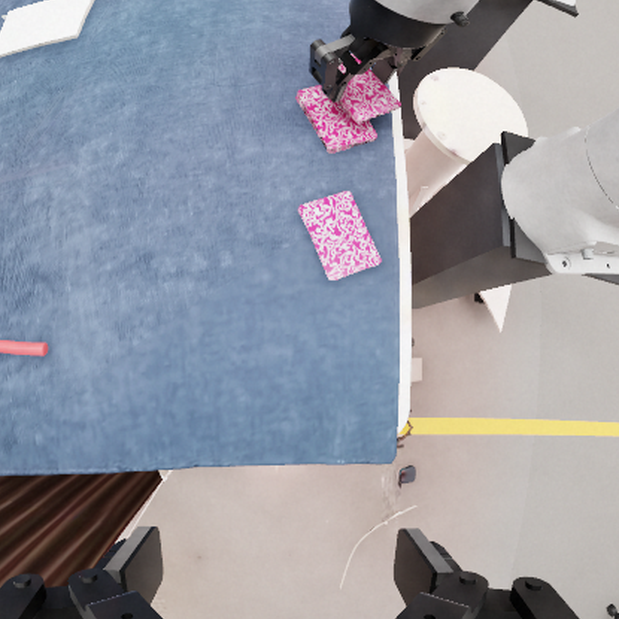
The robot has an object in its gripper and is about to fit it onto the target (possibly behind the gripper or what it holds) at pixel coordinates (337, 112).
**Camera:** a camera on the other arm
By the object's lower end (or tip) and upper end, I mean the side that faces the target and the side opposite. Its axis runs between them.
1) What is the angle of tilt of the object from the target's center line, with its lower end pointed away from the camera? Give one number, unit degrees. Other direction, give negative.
-2

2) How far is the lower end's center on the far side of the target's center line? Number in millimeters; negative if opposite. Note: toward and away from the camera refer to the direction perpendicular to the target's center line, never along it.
26

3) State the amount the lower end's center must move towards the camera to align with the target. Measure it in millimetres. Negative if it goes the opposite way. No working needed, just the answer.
26

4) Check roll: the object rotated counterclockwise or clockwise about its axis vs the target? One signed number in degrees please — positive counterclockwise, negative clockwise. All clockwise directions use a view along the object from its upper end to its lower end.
11

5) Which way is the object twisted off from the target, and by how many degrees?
Counterclockwise, 11°
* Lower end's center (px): (355, 87)
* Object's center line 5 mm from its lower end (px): (356, 85)
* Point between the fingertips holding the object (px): (355, 85)
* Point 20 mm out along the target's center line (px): (339, 103)

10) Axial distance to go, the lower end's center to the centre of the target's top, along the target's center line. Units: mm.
Hard to tell from this far: roughly 13 to 65 mm. A closer look would settle it.
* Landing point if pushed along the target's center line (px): (351, 98)
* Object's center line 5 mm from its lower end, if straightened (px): (356, 85)
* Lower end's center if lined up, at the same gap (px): (340, 101)
